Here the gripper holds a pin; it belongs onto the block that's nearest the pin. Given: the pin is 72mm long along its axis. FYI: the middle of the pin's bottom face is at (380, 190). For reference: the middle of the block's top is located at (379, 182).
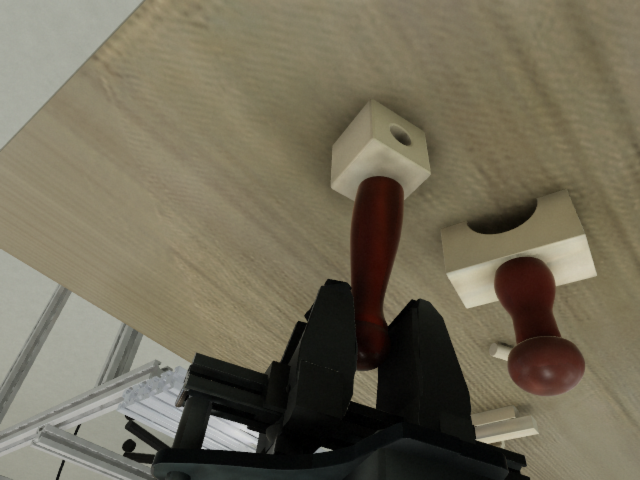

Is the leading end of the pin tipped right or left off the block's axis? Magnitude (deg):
6 degrees right
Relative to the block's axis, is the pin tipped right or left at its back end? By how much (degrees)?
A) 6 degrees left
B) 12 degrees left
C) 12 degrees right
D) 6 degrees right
A
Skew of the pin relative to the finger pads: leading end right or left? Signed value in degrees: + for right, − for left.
-1
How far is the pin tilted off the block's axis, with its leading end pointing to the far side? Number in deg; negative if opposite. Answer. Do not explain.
-11
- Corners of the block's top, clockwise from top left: (372, 139), (432, 175), (385, 220), (329, 189)
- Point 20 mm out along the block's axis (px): (379, 216)
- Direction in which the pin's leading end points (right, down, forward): [0.16, -0.82, 0.54]
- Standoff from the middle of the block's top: 4.9 mm
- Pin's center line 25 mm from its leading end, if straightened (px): (381, 235)
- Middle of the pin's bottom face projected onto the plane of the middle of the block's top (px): (380, 182)
